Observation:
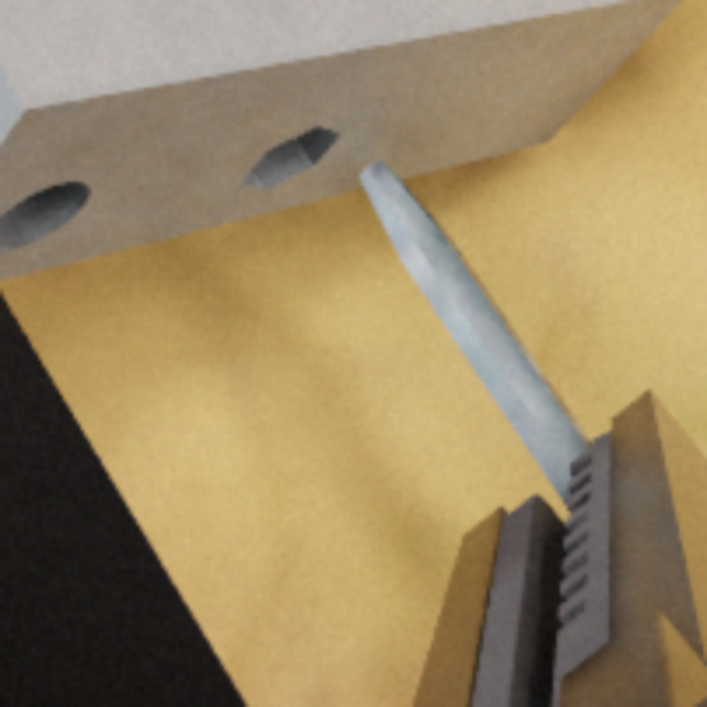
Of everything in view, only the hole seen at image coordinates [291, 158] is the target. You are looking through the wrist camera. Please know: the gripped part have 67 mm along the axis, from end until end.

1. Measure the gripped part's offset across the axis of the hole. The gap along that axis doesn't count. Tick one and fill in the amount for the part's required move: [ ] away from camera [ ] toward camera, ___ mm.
Toward camera, 8.0 mm
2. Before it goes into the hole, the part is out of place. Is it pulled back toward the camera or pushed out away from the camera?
Pushed out
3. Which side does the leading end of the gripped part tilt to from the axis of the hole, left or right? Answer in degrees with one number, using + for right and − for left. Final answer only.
-1
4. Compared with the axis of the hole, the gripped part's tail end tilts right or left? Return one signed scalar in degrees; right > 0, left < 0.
+1
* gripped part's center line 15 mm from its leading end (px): (474, 320)
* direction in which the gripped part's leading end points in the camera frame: [-0.55, -0.74, 0.39]
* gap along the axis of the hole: 0.0016 m
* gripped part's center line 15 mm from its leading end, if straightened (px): (473, 326)
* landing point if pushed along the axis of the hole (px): (362, 154)
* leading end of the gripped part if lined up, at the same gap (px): (301, 175)
